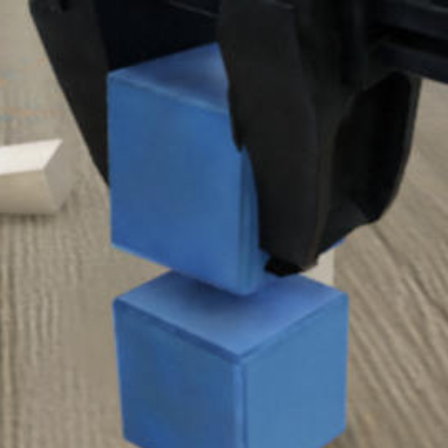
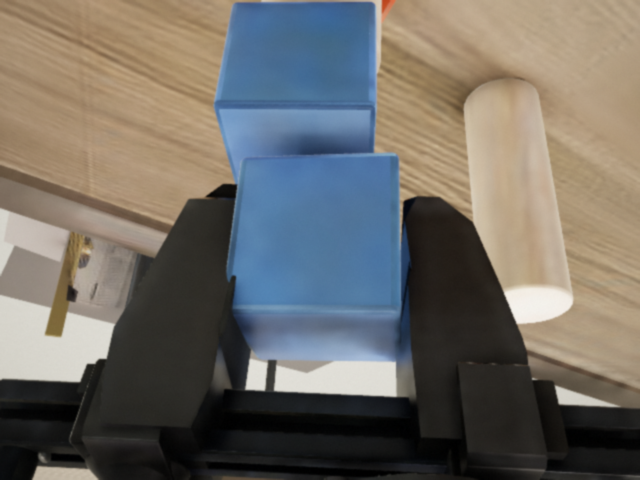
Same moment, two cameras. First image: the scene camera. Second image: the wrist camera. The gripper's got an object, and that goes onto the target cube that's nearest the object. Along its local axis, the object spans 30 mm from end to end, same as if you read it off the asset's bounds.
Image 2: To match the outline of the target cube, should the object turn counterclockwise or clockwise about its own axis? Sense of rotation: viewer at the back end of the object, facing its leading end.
Clockwise

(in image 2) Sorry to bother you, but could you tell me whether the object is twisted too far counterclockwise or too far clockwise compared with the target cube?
Counterclockwise

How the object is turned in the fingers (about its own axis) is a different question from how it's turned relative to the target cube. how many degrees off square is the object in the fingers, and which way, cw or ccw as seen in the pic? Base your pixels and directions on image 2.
6° ccw

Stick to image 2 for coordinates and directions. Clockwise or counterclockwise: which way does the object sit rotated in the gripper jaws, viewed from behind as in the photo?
Counterclockwise

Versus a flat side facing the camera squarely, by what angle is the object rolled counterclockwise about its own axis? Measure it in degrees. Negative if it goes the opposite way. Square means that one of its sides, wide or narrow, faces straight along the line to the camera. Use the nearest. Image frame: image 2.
8

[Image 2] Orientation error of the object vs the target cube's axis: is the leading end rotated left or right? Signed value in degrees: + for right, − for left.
0

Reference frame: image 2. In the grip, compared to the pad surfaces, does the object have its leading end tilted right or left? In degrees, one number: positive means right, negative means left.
0

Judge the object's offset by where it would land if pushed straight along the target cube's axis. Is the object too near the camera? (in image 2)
No

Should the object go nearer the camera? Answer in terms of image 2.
Yes

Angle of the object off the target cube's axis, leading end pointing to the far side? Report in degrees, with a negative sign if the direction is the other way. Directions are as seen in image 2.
-4

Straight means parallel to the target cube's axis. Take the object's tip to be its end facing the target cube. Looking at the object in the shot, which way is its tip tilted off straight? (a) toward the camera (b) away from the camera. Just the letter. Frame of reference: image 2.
a

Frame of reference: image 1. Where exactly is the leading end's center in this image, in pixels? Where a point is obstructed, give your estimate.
(230, 245)

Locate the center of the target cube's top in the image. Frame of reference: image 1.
(231, 295)

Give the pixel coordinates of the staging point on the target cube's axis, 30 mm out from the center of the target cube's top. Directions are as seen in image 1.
(226, 127)

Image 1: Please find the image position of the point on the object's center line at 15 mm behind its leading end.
(232, 163)

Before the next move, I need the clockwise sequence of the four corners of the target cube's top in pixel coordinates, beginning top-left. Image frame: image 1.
(106, 298), (224, 240), (353, 292), (239, 360)

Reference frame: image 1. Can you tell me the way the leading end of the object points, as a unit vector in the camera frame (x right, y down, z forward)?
[-0.08, 0.89, 0.45]

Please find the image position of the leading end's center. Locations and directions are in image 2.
(326, 194)

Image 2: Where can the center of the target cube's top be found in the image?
(299, 155)

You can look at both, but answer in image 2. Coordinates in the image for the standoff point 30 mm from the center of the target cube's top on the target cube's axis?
(288, 292)

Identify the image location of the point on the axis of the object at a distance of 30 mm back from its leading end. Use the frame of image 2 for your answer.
(319, 338)

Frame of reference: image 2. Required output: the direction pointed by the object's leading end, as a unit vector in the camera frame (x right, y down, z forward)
[0.05, -0.89, 0.45]

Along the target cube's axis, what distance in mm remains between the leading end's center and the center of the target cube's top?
5.4 mm

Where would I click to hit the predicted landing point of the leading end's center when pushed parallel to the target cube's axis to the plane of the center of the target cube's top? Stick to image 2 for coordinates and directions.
(327, 172)

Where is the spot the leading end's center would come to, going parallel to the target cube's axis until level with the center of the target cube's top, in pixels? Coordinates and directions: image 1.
(230, 273)
